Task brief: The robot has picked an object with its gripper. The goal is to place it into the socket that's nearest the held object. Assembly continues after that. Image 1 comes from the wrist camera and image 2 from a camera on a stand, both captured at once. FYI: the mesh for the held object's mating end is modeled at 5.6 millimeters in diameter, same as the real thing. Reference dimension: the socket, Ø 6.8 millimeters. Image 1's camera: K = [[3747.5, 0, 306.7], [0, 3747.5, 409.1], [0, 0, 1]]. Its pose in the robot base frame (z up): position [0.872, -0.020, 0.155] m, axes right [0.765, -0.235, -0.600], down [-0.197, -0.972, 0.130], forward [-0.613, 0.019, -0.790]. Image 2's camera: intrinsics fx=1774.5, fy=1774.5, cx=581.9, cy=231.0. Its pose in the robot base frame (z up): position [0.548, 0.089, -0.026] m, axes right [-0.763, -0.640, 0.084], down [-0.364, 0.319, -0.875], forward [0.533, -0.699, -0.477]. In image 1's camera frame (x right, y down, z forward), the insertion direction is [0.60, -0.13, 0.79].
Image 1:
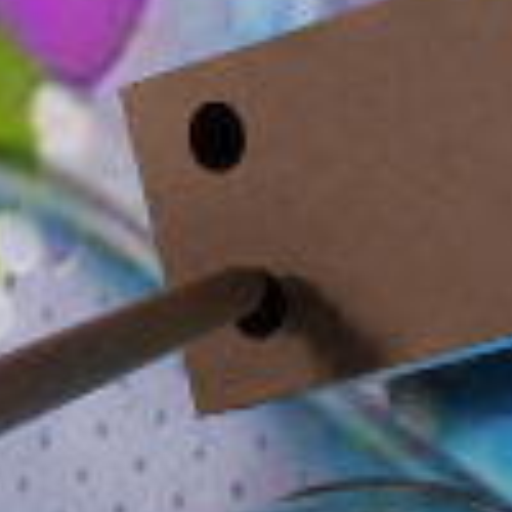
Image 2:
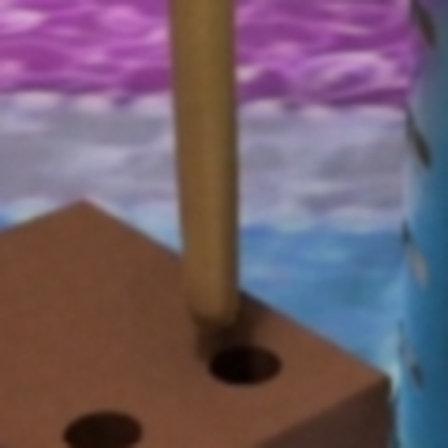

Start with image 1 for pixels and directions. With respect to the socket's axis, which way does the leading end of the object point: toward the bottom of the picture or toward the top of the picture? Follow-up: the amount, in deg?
7° up
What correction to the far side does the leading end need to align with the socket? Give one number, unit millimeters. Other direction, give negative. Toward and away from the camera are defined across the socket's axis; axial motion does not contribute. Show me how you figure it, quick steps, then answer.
Image 1: leading end at [249, 285], socket at [256, 304]
Image 2: leading end at [213, 327], socket at [245, 365]
Let g be the gap along the axis, d the offset away from image 1's camera, and s the offset downward in image 1
s ≈ -1.8 mm
In image 1 it looks 0.4 mm out along the axis: 0.62 g + 0.78 d = 0.4
In image 2 it looks 3.6 mm out along the axis: 0.84 g - 0.45 d + 0.32 s = 3.6
Solving: g = 3.7 mm, d = -2.4 mm
Final answer: 2.4
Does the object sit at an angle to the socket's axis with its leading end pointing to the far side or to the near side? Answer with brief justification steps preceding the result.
Leading end at [249, 285]
30 mm back along its center line: [99, 351]
If it were straight, that would be at [34, 321]
The difference has a component of 52.2 px to the near side
At about 8.84 px/mm, that's 52.2 / 8.84 = 5.9 mm
Its back end leans asin(5.9 / 30) = 11° that way, so its leading end points to the far side
Final answer: Far side
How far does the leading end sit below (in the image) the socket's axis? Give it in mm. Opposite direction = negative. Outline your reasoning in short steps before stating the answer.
Leading end at [249, 285], socket at [256, 304]
Gap along the axis ≈ 3.7 mm
Pushed straight in, it lands at [273, 281]
Its miss has a component of 19.7 px toward the top of the picture
Scale that way ≈ 10.76 px/mm
Offset = 19.7 / 10.76 = 1.8 mm
Final answer: -1.8
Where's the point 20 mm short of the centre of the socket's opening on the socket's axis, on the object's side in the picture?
[119, 328]
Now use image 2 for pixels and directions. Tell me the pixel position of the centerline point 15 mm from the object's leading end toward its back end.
[207, 170]
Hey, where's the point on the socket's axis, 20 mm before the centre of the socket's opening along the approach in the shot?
[243, 175]
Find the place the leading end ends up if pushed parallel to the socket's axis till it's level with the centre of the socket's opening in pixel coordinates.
[213, 360]
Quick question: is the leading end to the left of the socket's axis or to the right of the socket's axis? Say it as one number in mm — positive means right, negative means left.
-2.9
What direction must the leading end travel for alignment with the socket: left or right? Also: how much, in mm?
2.9 mm right
